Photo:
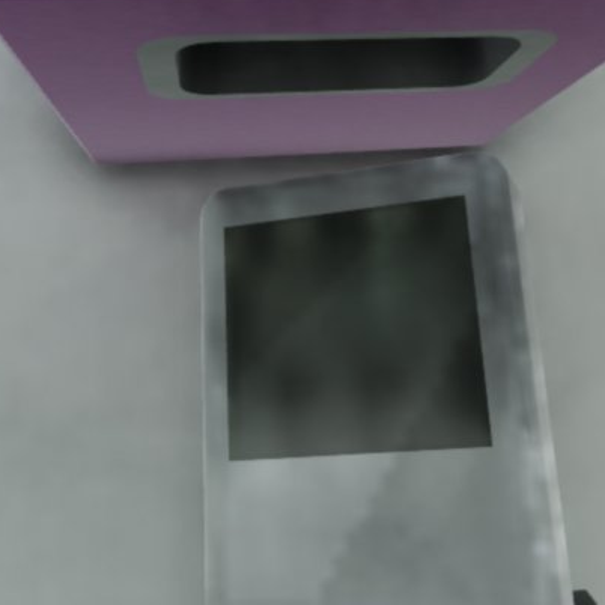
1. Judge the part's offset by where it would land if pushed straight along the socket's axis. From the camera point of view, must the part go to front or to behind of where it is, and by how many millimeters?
To behind, 1.9 mm
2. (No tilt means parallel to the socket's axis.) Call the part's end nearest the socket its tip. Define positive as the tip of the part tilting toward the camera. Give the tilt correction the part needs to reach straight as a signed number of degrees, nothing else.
3.7
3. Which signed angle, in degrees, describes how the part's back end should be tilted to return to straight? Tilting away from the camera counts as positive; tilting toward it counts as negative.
+3.7°
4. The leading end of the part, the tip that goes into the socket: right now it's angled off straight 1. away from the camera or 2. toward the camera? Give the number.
1
